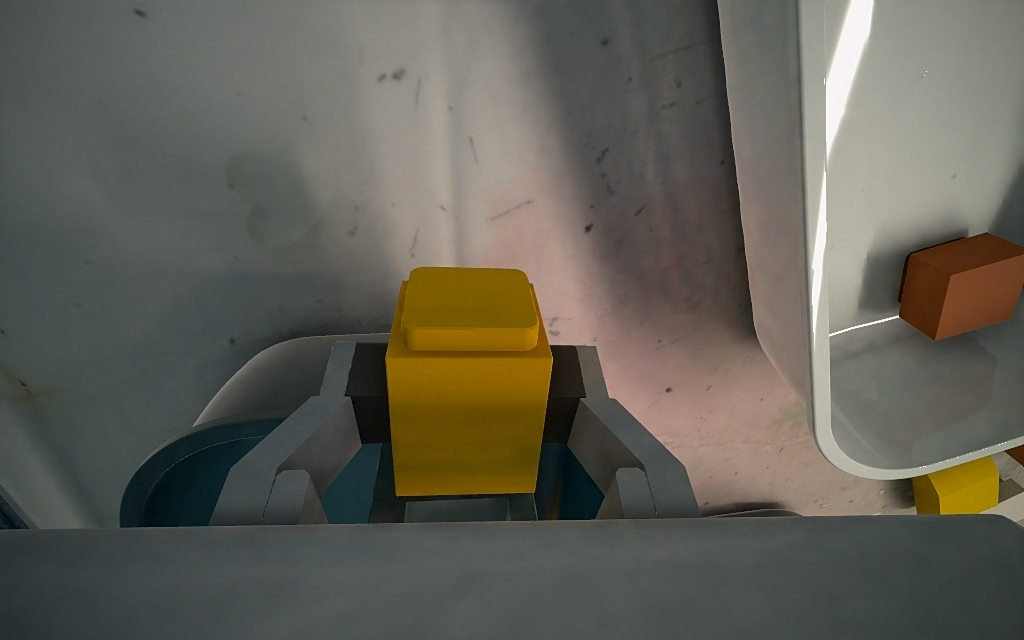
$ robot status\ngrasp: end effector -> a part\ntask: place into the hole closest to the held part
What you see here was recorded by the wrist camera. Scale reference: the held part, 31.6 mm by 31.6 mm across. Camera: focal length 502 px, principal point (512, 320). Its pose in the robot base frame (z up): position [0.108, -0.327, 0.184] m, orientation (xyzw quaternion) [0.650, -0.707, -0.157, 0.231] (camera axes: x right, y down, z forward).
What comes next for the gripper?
Shift the part 2 mm left. Then guide it straight in.
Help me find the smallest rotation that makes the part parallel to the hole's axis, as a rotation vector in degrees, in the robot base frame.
[0, 0, 1]
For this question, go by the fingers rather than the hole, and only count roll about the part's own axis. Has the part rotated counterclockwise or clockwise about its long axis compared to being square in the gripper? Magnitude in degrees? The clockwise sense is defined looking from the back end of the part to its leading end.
1.1° counterclockwise
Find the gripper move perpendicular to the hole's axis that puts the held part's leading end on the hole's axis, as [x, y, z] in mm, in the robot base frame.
[0.2, 1.8, 0.2]
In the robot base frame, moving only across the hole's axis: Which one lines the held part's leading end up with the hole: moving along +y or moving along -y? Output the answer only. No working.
+y
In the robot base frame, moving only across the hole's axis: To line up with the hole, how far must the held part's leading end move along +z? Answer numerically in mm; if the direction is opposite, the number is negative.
0
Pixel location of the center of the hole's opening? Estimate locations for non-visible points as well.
(458, 545)
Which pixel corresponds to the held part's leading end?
(465, 443)
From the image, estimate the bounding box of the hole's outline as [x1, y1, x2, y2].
[396, 497, 519, 604]
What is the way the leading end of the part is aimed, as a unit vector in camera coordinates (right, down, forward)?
[-0.07, 0.85, 0.52]
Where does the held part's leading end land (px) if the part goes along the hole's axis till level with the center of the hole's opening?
(464, 544)
